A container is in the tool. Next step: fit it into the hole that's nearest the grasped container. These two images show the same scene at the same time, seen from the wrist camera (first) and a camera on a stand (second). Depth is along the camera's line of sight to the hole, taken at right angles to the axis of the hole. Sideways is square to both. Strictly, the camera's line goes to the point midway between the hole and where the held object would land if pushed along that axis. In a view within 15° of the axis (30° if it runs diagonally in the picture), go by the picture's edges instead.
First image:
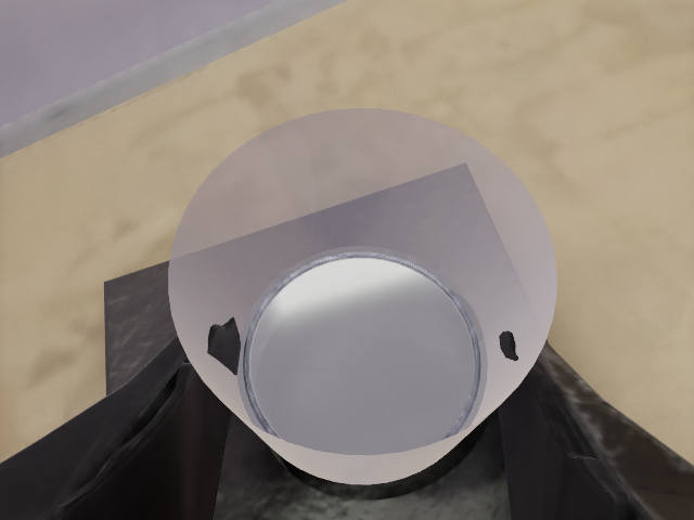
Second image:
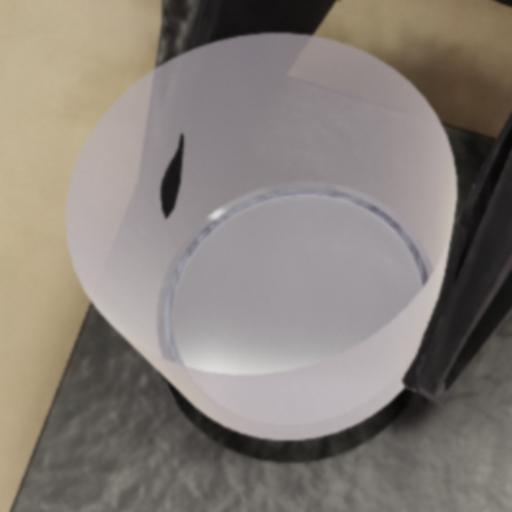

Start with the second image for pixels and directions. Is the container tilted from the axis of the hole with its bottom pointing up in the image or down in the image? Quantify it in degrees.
12° down
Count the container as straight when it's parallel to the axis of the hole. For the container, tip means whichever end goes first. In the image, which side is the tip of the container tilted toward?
Right
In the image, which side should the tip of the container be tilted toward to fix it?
Left
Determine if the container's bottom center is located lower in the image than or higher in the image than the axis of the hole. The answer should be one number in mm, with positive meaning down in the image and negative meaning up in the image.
-0.4
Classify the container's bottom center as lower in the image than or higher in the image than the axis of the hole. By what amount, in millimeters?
0.4 mm higher
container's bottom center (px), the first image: [361, 358]
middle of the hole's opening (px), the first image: [372, 374]
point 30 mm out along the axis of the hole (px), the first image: [341, 309]
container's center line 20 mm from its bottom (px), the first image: [361, 322]
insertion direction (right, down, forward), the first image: [0.22, 0.55, 0.80]
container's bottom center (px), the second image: [298, 306]
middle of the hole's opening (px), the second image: [295, 318]
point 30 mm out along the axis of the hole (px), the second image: [294, 285]
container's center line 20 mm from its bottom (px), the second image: [284, 260]
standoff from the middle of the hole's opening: 10.1 mm
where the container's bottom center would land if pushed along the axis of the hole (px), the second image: [299, 316]
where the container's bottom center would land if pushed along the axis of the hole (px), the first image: [370, 377]
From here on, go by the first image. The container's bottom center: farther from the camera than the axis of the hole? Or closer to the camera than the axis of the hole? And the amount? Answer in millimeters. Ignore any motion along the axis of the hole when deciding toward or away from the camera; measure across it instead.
0.5 mm closer
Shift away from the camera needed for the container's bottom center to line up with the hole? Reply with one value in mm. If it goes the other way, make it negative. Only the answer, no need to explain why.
0.5
